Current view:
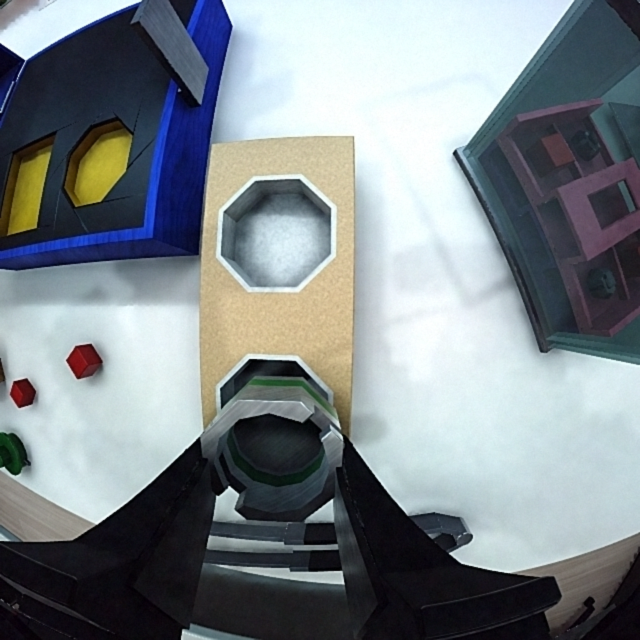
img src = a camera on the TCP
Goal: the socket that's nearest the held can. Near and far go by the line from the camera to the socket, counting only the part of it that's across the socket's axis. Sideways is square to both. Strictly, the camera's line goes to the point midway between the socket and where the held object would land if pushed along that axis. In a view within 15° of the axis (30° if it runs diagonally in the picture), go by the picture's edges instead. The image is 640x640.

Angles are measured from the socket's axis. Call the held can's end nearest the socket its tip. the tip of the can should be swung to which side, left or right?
right
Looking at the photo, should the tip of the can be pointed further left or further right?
It should be pointed further right.
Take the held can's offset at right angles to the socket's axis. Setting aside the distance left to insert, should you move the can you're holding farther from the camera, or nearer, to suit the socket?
Nearer
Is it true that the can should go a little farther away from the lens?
No
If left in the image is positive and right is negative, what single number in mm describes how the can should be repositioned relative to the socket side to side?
+5 mm
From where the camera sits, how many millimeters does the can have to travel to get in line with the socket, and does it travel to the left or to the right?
5 mm, to the left
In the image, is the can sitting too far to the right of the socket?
Yes
